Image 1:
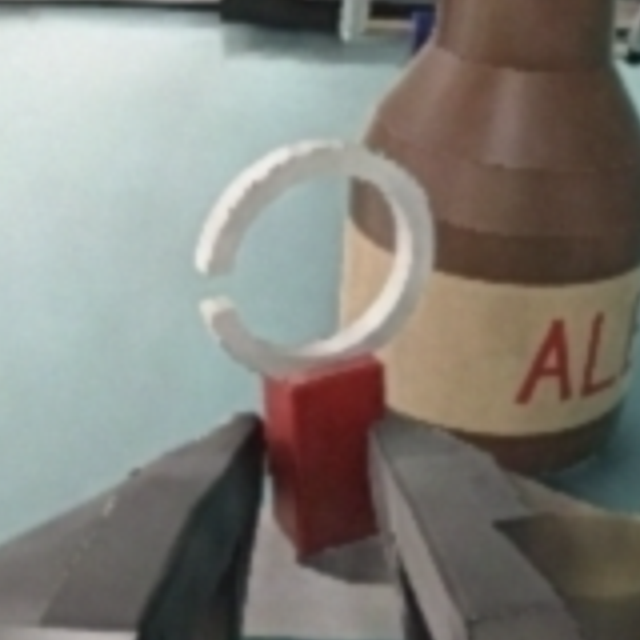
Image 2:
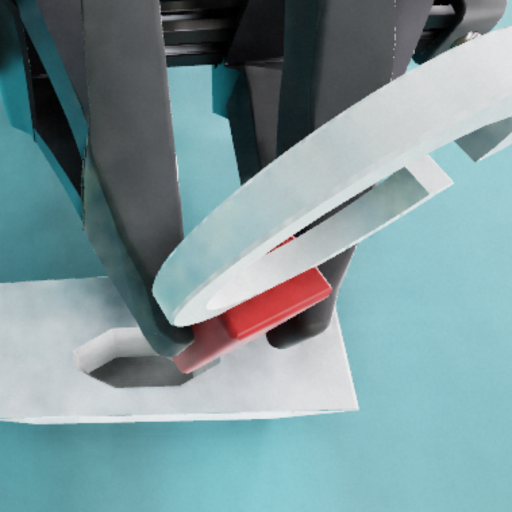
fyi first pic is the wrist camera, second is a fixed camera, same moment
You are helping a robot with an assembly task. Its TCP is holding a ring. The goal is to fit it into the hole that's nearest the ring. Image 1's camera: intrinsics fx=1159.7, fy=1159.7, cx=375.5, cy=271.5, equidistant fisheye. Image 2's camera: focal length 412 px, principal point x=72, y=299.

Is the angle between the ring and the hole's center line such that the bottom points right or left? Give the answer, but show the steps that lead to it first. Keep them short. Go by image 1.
Bottom at x=330, y=528
50 mm back along its center line: x=316, y=204
If it were straight, that would be at x=353, y=204
The difference has a component of 36.8 px left
At about 8.18 px/mm, that's 36.8 / 8.18 = 4.5 mm
Its tail end leans asin(4.5 / 50) = 5° that way, so its bottom points right
Answer: Right

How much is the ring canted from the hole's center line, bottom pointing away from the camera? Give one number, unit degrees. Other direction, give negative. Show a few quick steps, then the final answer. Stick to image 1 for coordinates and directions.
Bottom at x=330, y=528
50 mm back along its center line: x=316, y=204
If it were straight, that would be at x=353, y=204
The difference has a component of 1.3 px towards the camera
At about 3.16 px/mm, that's 1.3 / 3.16 = 0.4 mm
Its tail end leans asin(0.4 / 50) = 0° that way
Answer: 0

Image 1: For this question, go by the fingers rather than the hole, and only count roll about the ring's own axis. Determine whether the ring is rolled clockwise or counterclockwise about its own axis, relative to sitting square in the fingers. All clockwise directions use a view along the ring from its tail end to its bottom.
Counterclockwise

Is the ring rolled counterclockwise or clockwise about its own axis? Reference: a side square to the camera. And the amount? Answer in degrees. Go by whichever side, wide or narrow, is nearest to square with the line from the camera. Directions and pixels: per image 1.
Counterclockwise, 24°

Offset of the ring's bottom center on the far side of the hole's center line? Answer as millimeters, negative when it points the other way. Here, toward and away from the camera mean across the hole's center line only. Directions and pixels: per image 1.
-3.4

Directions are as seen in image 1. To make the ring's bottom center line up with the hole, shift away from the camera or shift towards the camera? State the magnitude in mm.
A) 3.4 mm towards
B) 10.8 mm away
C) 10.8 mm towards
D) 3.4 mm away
D

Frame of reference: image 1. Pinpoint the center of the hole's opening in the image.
x=392, y=559

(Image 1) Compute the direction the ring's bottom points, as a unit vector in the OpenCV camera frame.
[0.02, 0.90, 0.44]

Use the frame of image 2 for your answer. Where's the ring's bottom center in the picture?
x=199, y=332

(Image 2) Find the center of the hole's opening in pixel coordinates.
x=144, y=356

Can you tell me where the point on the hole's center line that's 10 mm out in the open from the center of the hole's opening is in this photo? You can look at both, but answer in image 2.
x=147, y=346

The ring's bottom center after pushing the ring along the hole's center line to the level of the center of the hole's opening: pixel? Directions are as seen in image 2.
x=192, y=341

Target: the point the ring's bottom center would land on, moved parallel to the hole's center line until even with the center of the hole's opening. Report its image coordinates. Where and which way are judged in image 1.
x=327, y=568
